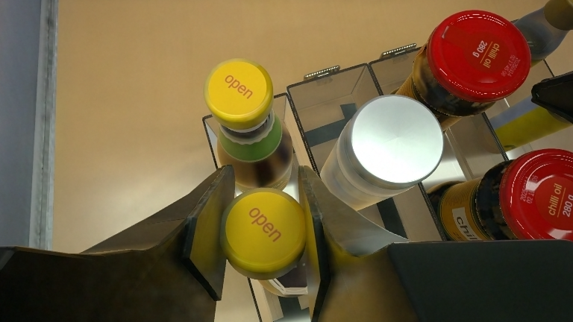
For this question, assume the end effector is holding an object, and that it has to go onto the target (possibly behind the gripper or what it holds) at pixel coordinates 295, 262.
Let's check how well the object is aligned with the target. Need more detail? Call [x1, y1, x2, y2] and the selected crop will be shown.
[180, 102, 400, 322]
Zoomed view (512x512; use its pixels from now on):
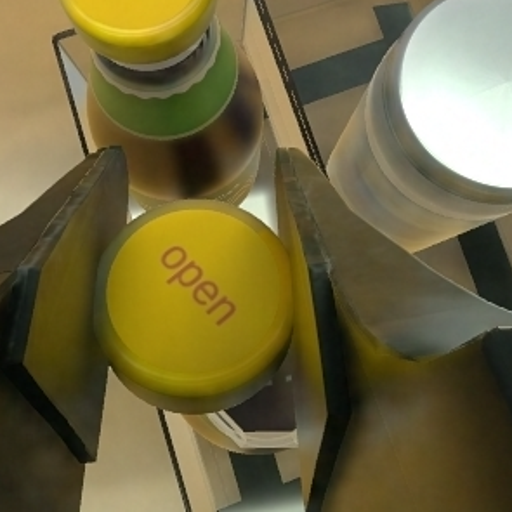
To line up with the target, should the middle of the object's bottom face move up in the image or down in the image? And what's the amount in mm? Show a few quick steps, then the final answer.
Leading end at [197, 315], target at [269, 372]
Gap along the axis ≈ 8.9 mm
Pushed straight on, it lands at [200, 316]
Its miss has a component of 56.6 px up in the image
Scale that way ≈ 5.77 px/mm
Offset = 56.6 / 5.77 = 9.8 mm
Final answer: Down, 9.8 mm
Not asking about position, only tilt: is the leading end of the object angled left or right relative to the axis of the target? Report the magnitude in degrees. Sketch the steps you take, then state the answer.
Leading end at [197, 315]
10 mm back along its center line: [194, 293]
If it were straight, that would be at [194, 314]
The difference has a component of 0.0 px left
At about 6.34 px/mm, that's 0.0 / 6.34 = 0.0 mm
Its rear end leans asin(0.0 / 10) = 0° that way
Final answer: 0°
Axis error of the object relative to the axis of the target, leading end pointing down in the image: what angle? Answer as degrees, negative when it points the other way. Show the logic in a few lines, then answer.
Leading end at [197, 315]
10 mm back along its center line: [194, 293]
If it were straight, that would be at [194, 314]
The difference has a component of 21.5 px up in the image
At about 6.49 px/mm, that's 21.5 / 6.49 = 3.3 mm
Its rear end leans asin(3.3 / 10) = 19° that way, so its leading end points down in the image
Final answer: 19
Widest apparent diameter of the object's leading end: 195 px
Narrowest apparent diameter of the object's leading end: 186 px
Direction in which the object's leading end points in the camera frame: [-0.01, 0.55, 0.84]
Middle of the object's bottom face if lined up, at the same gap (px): [271, 376]
